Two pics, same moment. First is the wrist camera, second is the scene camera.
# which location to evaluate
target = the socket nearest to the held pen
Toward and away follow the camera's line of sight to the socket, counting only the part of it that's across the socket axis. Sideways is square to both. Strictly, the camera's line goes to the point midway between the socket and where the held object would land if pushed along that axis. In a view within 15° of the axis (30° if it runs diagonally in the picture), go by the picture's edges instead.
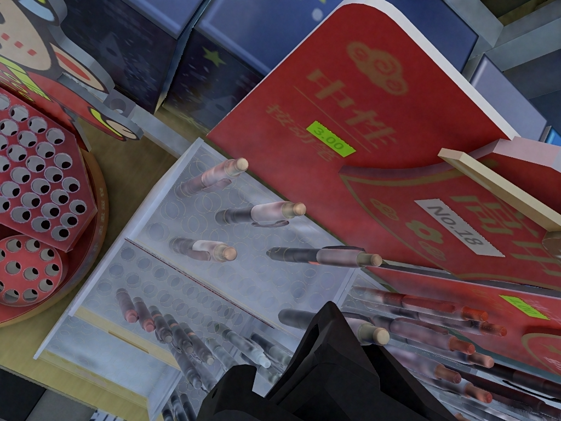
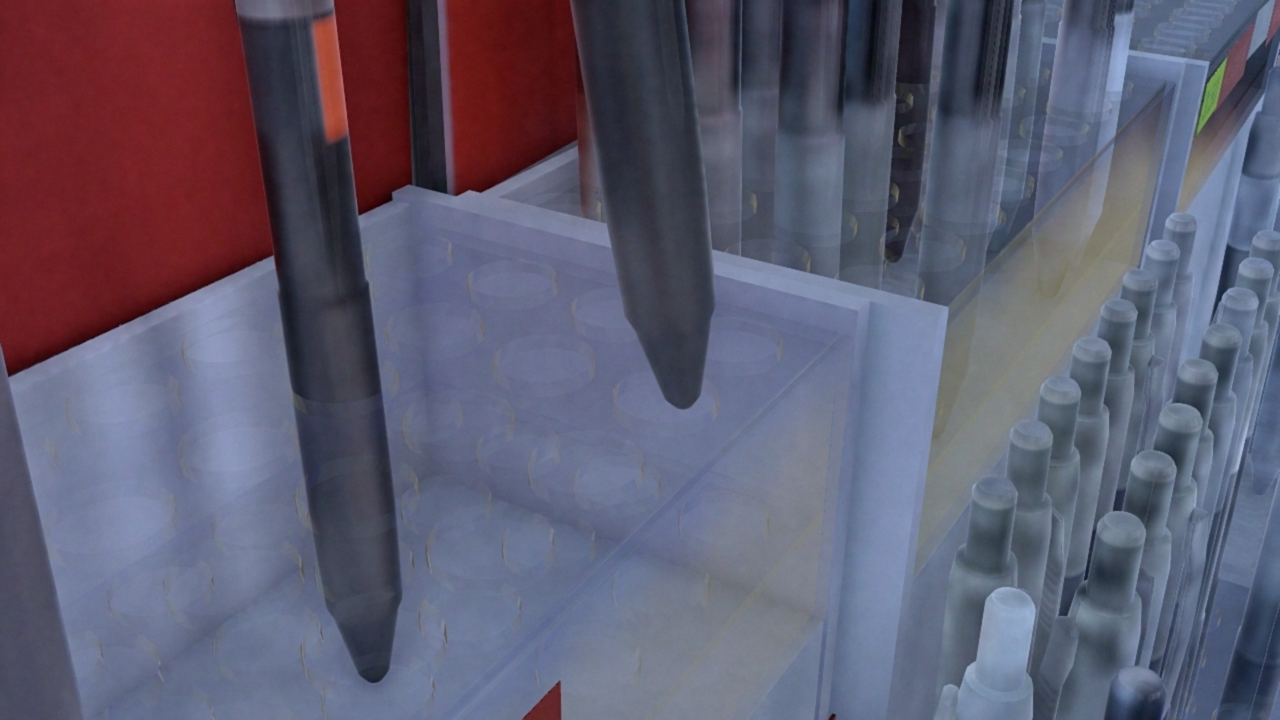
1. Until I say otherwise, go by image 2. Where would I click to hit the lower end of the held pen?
[683, 403]
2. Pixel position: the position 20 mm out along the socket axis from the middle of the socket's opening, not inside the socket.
[672, 240]
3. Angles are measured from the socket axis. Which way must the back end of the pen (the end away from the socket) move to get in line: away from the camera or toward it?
Away from the camera
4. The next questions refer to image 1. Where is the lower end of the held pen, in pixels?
[280, 315]
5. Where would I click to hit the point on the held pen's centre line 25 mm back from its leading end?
[290, 317]
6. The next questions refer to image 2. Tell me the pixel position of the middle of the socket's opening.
[665, 395]
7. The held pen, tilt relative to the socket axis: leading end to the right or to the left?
right
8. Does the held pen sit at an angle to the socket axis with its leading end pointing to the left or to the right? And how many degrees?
9 deg right
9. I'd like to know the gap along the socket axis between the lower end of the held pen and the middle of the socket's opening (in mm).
2.2
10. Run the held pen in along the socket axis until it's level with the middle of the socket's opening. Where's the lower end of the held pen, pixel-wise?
[683, 419]
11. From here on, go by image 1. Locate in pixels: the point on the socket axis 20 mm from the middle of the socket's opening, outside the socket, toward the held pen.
[298, 317]
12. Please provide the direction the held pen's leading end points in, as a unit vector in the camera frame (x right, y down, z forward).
[-0.26, 0.19, 0.95]
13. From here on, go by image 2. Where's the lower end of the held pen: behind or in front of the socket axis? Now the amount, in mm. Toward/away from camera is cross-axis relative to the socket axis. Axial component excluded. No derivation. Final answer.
5.3 mm in front
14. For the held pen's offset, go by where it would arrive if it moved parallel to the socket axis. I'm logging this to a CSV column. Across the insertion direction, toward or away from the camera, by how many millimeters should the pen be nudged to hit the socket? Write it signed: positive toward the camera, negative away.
-5.3
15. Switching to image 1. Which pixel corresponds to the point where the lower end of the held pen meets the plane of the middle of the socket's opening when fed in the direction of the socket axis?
[279, 314]
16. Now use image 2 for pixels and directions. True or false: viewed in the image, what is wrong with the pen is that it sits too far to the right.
True
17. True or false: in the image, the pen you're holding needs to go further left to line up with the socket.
True
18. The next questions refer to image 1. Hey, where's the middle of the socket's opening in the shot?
[286, 311]
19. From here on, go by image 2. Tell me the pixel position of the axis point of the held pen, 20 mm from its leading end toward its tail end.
[663, 254]
